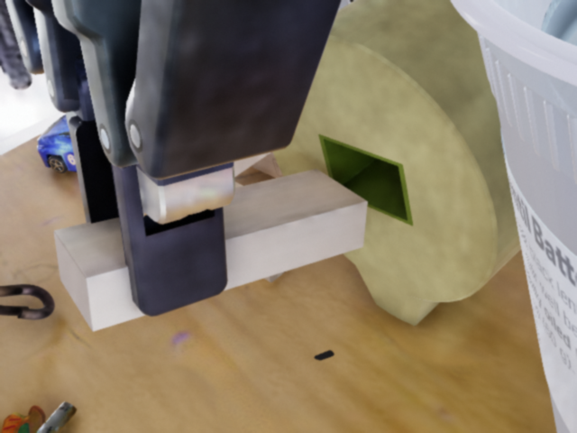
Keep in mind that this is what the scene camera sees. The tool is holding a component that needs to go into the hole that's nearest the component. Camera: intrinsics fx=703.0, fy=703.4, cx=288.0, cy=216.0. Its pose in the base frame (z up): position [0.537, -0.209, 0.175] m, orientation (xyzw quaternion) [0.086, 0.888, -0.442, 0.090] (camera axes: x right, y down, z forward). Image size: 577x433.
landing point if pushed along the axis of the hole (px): x=365, y=186

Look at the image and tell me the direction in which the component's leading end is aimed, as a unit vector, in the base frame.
[-0.83, -0.46, -0.31]

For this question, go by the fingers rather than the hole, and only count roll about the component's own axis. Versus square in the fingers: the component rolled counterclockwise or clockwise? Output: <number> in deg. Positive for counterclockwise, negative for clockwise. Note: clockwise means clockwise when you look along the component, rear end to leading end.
-2
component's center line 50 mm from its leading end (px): x=176, y=251
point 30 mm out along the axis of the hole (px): x=289, y=237
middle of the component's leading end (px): x=339, y=206

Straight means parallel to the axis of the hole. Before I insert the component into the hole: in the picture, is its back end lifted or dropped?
Lifted

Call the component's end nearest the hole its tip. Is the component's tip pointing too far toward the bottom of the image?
Yes

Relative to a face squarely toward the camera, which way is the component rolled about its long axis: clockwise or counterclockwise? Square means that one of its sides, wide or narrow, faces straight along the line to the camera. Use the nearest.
clockwise

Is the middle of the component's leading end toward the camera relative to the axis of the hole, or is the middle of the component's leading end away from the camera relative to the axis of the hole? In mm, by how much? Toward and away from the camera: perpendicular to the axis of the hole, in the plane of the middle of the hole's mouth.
away, 1.8 mm
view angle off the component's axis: 57 degrees
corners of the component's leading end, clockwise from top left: x=316, y=168, x=368, y=201, x=363, y=247, x=314, y=211
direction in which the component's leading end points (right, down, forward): [0.84, -0.23, 0.49]

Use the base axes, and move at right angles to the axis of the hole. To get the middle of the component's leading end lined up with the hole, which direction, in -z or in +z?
+z

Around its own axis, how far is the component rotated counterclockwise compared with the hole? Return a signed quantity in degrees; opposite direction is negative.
-2

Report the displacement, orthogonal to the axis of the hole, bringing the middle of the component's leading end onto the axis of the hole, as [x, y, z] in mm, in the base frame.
[-0.1, 0.1, 2.6]

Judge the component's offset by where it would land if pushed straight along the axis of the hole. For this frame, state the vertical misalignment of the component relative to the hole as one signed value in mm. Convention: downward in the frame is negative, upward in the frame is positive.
-1.8 mm

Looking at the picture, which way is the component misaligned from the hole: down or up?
Down
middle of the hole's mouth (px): x=364, y=179

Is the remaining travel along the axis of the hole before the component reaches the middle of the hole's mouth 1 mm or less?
no
